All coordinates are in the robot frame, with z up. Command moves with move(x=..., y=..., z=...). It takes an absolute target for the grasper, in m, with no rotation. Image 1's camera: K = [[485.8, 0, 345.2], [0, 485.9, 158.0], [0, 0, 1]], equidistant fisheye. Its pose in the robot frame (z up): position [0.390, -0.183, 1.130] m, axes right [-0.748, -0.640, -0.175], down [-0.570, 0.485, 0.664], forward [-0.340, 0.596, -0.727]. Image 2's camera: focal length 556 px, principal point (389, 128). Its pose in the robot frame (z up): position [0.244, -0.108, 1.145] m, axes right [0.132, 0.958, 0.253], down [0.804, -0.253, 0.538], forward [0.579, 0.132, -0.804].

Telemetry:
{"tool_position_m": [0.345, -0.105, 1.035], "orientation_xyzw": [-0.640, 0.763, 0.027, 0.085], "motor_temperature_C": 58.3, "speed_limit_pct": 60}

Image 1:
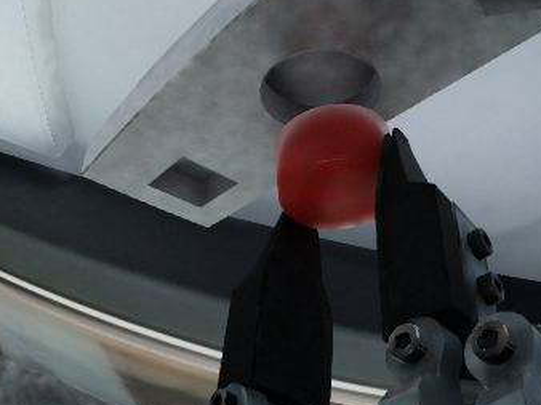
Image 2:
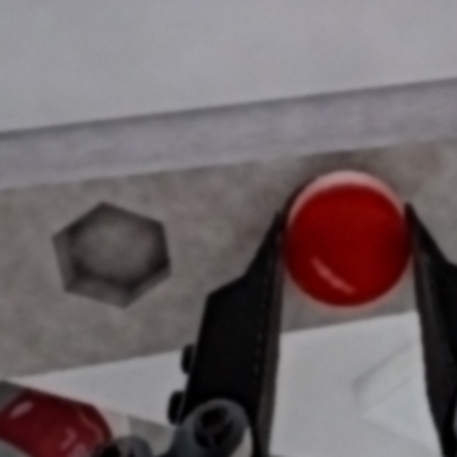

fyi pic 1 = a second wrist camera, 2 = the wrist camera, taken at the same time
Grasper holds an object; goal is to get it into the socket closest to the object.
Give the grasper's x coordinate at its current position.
0.345
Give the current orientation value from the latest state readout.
[-0.640, 0.763, 0.027, 0.085]
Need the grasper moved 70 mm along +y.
move(x=0.345, y=-0.035, z=1.035)
